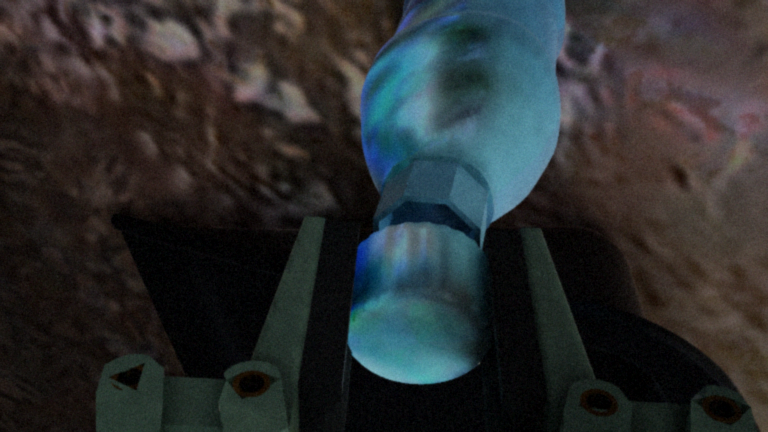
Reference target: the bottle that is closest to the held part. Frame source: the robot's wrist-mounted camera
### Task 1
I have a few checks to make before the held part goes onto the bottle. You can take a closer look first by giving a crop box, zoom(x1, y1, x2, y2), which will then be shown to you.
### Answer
zoom(300, 150, 540, 390)
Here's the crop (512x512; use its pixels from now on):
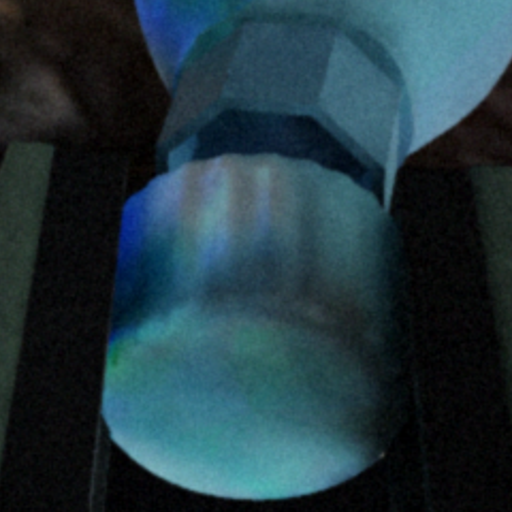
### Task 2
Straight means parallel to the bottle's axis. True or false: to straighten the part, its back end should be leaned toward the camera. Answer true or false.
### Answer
true
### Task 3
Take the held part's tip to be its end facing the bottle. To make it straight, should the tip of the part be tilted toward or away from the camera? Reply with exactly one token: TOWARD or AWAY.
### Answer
AWAY
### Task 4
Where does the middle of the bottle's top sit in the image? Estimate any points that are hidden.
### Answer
[268, 198]
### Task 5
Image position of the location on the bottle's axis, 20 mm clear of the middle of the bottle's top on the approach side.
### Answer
[236, 314]
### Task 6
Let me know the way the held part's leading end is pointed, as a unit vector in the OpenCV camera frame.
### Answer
[0.04, -0.68, 0.73]
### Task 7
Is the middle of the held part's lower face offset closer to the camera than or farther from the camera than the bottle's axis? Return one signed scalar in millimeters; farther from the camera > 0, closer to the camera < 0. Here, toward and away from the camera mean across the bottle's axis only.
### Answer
1.8
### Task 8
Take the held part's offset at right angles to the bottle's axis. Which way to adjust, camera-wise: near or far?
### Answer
Near.
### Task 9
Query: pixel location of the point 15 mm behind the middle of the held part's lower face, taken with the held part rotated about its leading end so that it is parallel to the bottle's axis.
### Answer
[229, 353]
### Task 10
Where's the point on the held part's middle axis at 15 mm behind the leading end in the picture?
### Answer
[251, 372]
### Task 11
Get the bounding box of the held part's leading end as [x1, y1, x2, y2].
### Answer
[101, 150, 406, 360]
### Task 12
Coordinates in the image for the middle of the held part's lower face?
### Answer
[254, 261]
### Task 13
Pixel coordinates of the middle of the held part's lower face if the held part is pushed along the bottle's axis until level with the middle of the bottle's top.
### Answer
[267, 211]
